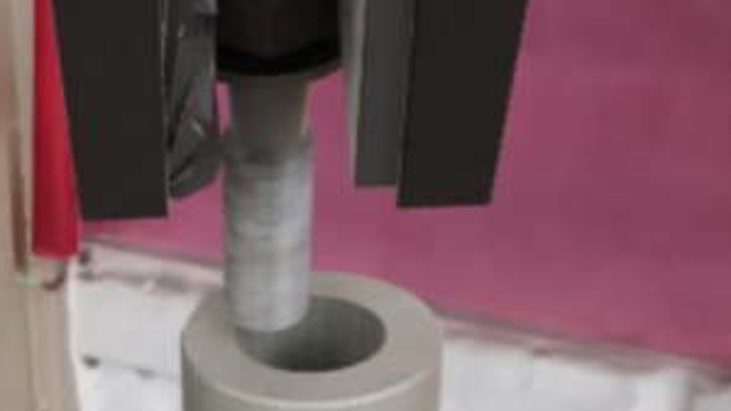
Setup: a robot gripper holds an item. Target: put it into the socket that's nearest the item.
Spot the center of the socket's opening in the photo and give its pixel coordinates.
(310, 333)
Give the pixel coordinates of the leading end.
(266, 302)
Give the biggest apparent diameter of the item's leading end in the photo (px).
86
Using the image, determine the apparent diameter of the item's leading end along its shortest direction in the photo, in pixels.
57
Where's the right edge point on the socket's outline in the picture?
(387, 332)
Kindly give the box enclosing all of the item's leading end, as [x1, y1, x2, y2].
[223, 273, 309, 331]
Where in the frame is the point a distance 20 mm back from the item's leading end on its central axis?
(268, 129)
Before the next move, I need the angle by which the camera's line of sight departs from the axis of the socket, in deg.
59
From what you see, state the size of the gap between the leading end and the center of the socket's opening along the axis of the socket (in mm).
1.9
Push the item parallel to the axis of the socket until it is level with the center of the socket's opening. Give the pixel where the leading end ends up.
(266, 320)
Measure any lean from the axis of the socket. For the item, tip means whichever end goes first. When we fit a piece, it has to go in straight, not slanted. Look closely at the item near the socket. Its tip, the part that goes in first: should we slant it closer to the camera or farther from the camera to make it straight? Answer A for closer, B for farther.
A
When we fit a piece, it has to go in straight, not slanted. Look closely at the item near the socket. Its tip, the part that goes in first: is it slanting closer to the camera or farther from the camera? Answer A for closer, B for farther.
B
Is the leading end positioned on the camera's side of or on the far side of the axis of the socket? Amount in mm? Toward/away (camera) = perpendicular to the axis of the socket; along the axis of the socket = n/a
2.4 mm to the far side
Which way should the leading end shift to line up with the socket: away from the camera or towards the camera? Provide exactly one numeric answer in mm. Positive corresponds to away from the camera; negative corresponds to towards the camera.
-2.4
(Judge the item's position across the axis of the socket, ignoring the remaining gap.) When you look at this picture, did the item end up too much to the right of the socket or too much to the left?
left
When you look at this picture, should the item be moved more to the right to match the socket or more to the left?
right
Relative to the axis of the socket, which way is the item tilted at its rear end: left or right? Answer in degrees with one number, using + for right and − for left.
1
